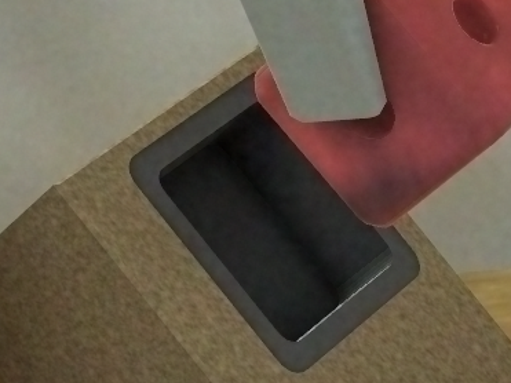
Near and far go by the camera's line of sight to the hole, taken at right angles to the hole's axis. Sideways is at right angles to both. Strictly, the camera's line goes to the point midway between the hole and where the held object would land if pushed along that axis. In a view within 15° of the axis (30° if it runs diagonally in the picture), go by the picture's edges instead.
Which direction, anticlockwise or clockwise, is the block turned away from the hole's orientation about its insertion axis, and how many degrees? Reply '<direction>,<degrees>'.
anticlockwise,2.9
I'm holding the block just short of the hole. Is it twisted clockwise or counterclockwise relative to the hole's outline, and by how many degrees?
Counterclockwise, 2.9 degrees.
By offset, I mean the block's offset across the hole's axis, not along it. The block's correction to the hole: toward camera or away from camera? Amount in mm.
Away from camera, 0.8 mm.
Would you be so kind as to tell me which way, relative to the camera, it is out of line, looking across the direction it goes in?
Toward the camera
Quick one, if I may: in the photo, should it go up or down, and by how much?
Down, 4.3 mm
